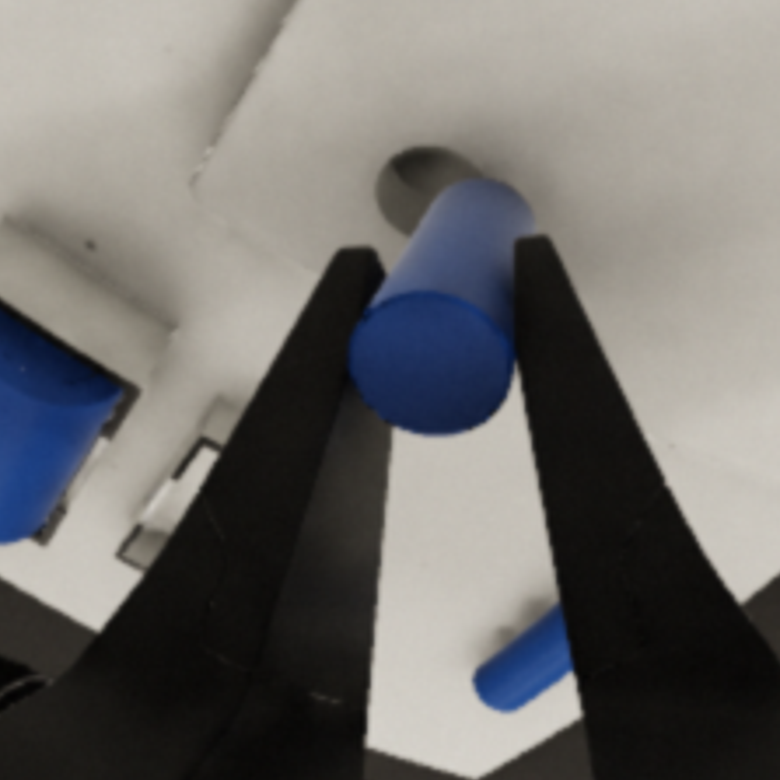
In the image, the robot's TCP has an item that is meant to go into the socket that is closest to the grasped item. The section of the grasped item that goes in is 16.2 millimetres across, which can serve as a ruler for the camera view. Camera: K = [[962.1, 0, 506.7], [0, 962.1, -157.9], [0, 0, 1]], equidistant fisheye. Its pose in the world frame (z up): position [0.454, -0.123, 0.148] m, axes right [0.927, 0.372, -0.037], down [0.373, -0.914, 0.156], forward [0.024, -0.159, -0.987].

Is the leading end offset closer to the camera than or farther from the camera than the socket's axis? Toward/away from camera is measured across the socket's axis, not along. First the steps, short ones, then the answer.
Leading end at (481, 229), socket at (431, 196)
Gap along the axis ≈ 4.6 mm
Pushed straight in, it lands at (483, 213)
Its miss has a component of 8.4 px farther from the camera
Scale that way ≈ 5.62 px/mm
Offset = 8.4 / 5.62 = 1.5 mm
Answer: Farther

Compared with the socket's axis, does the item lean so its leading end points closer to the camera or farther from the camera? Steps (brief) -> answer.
Leading end at (481, 229)
30 mm back along its center line: (454, 298)
If it were straight, that would be at (466, 358)
The difference has a component of 51.3 px closer to the camera
At about 6.46 px/mm, that's 51.3 / 6.46 = 7.9 mm
Its rear end leans asin(7.9 / 30) = 15° that way, so its leading end points farther from the camera
Answer: Farther

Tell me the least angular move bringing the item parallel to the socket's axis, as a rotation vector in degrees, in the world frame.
[14, 8, 0]

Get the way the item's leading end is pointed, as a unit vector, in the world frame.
[0.14, -0.24, -0.96]

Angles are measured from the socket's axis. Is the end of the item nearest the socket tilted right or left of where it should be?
right

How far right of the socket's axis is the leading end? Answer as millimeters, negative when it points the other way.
8.0

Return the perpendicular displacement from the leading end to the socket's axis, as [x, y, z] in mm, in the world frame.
[-8.2, -0.3, 0.0]

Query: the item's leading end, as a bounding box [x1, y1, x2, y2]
[426, 176, 536, 280]

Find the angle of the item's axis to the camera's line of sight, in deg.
17 deg

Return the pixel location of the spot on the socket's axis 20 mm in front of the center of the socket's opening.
(415, 270)

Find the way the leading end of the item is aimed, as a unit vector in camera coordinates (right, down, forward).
[0.08, 0.12, 0.99]

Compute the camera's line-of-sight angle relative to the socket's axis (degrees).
31 deg
